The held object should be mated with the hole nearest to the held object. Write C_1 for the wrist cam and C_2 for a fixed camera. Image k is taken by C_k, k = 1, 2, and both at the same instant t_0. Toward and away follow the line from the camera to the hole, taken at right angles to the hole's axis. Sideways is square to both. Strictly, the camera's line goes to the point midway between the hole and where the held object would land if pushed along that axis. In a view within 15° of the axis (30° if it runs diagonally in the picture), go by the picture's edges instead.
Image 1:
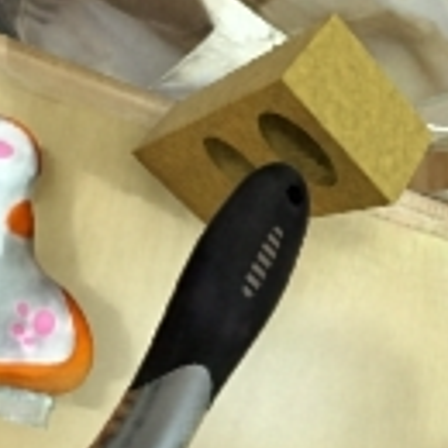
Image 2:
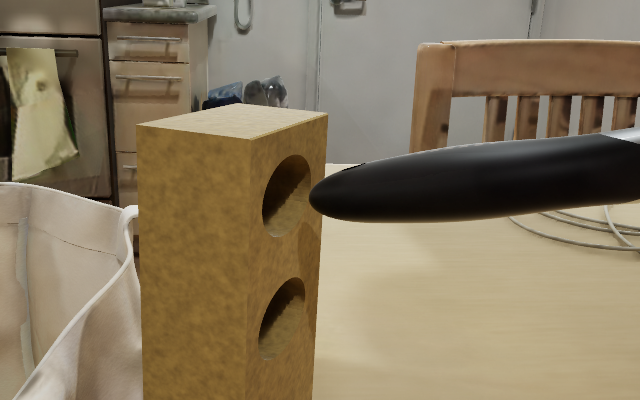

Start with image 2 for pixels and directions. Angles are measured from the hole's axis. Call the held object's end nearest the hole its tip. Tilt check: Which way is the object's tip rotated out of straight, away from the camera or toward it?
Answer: The tip is rotated 3.7° away from the camera.

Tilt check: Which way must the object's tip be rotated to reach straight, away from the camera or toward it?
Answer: The tip must be rotated 3.7° toward the camera.

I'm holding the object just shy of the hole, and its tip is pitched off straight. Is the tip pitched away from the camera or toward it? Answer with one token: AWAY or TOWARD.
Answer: AWAY

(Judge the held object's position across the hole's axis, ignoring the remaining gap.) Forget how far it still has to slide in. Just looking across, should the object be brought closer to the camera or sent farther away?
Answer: closer

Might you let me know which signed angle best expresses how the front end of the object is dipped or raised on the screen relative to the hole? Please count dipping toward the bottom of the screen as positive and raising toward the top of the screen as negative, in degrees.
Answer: +13.6°
